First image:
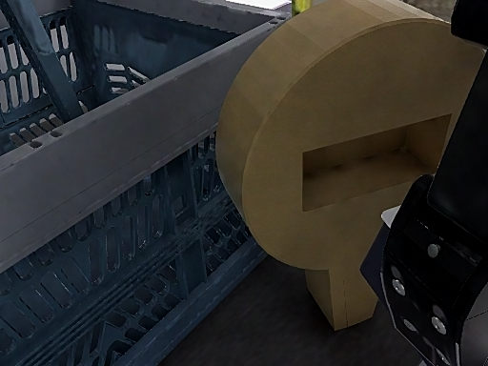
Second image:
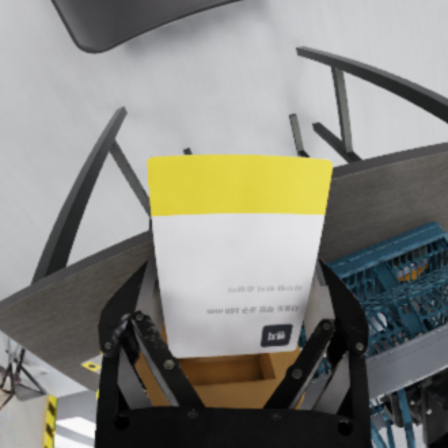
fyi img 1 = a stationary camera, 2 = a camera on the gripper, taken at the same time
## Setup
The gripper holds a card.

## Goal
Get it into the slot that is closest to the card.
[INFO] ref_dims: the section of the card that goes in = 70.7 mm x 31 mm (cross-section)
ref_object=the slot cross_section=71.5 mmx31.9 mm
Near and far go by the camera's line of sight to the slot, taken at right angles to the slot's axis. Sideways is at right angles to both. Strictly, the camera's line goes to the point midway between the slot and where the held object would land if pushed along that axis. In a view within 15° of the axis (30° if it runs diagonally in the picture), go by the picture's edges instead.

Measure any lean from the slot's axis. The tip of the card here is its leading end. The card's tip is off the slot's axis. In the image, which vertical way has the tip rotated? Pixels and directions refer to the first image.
Up
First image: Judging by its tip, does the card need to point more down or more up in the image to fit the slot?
down
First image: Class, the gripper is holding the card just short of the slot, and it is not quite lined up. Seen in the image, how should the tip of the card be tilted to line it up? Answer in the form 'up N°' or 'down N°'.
down 5°
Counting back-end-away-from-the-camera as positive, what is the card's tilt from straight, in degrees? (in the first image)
12 degrees
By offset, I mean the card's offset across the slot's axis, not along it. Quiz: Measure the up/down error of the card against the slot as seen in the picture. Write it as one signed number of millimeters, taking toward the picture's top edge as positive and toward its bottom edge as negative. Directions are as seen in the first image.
+3 mm
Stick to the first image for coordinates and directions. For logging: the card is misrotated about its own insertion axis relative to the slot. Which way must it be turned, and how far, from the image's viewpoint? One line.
counterclockwise 4 degrees
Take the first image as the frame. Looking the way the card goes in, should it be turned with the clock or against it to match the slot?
Against it
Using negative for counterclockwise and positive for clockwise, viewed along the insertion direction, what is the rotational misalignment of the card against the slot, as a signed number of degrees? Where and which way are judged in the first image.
+4°
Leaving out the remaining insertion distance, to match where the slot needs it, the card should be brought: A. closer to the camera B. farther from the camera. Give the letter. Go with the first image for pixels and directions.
B
